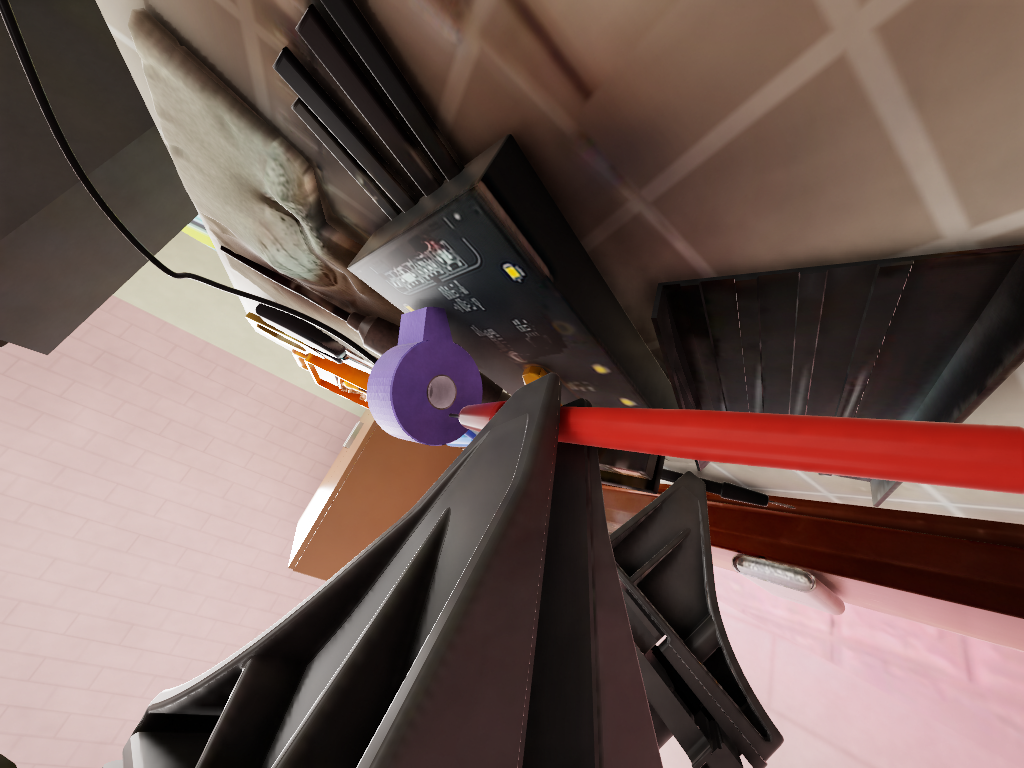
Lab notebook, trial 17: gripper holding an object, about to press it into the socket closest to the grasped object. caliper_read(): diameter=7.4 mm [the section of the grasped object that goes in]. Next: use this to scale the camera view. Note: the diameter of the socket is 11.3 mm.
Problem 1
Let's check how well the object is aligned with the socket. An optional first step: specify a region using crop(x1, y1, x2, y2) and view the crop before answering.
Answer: crop(420, 340, 550, 470)
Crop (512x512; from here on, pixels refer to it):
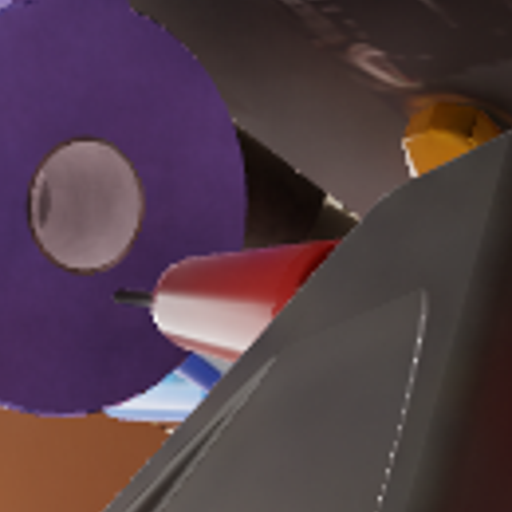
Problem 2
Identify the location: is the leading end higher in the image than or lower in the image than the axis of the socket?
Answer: lower
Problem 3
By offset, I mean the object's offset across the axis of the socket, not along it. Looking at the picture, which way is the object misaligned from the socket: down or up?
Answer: Down
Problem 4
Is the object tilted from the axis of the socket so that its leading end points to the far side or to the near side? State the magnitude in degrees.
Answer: far side, 8°
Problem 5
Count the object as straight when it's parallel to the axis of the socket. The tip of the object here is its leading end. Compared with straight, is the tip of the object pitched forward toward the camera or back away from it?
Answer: The tip is pitched back away from the camera.
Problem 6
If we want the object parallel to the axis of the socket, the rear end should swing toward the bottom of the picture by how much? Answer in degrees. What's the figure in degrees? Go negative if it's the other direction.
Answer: 1
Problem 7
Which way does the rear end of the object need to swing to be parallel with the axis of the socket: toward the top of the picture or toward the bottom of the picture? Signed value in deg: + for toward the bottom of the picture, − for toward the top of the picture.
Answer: 1
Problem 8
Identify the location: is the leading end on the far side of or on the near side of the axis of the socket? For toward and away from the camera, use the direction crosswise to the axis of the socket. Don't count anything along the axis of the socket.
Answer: far side
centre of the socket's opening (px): (87, 205)
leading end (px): (113, 296)
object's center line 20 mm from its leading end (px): (230, 305)
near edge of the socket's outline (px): (31, 199)
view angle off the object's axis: 26°
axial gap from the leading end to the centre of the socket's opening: 1.8 mm
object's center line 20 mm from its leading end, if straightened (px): (260, 313)
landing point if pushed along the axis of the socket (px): (101, 295)
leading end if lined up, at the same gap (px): (98, 205)
